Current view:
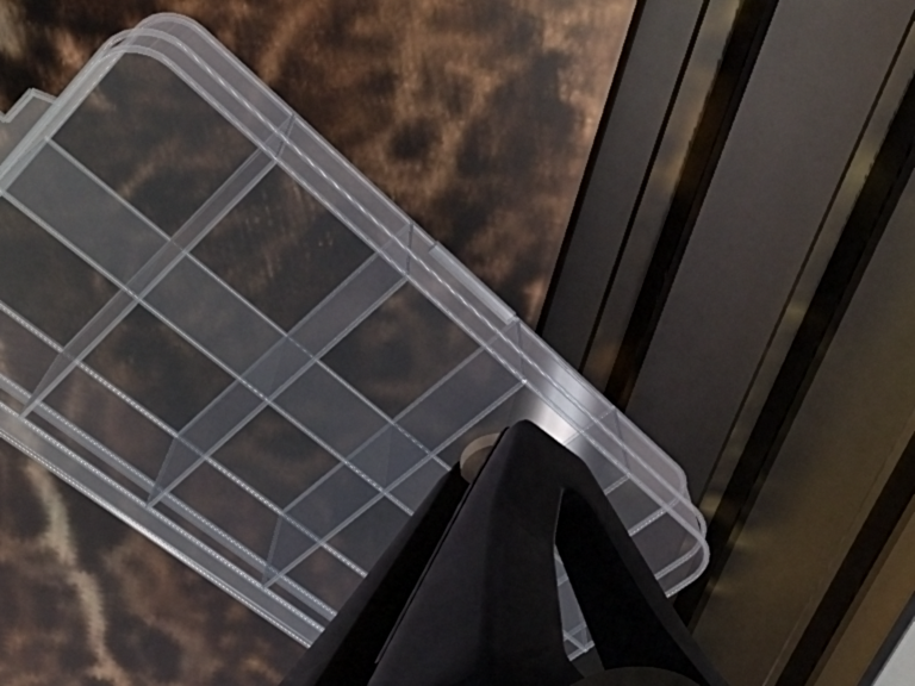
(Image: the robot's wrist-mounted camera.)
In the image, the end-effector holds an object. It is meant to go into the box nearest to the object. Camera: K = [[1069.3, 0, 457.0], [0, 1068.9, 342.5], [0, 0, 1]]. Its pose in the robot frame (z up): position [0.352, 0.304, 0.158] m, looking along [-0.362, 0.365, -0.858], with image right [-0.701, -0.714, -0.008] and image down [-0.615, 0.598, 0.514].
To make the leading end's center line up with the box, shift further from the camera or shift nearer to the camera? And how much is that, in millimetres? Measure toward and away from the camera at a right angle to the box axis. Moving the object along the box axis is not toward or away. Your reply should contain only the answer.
nearer, 10 mm
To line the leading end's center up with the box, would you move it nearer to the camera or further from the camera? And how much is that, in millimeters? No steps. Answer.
nearer, 10 mm
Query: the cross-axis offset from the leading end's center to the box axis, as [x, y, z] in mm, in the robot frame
[18.8, 3.9, 0.0]
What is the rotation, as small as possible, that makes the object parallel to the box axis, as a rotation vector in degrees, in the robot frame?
[4, 8, 0]
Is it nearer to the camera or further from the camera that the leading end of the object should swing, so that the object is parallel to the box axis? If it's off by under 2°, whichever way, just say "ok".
further
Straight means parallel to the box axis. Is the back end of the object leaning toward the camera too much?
No
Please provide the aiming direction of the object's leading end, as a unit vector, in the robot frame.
[0.13, -0.06, -0.99]
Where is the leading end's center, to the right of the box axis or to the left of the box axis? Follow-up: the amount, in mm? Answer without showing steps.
right, 16 mm
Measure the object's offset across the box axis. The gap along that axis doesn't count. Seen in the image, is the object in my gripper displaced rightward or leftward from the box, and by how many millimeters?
Rightward, 16 mm
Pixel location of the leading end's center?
(498, 455)
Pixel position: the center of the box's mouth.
(394, 391)
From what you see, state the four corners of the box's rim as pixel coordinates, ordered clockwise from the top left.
(271, 401), (406, 280), (520, 381), (384, 489)
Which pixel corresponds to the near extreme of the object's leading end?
(500, 427)
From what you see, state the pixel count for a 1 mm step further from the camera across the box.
5.4
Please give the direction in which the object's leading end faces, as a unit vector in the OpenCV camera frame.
[-0.04, -0.63, 0.78]
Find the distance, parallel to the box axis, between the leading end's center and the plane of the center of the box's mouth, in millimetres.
2 mm
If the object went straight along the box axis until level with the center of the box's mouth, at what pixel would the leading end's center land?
(497, 447)
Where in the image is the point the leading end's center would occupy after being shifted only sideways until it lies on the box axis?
(394, 398)
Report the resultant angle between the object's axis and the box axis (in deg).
9°
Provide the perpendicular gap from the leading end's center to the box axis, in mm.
19 mm
